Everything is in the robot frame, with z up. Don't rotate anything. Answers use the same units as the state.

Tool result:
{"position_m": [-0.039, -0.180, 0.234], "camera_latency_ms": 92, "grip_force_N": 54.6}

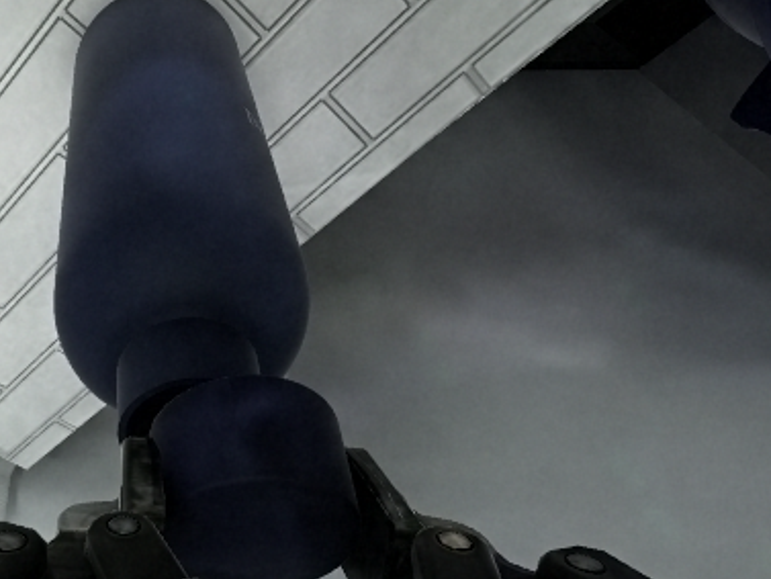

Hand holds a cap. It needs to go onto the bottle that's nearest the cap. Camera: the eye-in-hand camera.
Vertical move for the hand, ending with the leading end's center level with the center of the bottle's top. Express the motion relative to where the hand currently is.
[0.000, 0.000, -0.008]
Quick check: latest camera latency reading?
92 ms
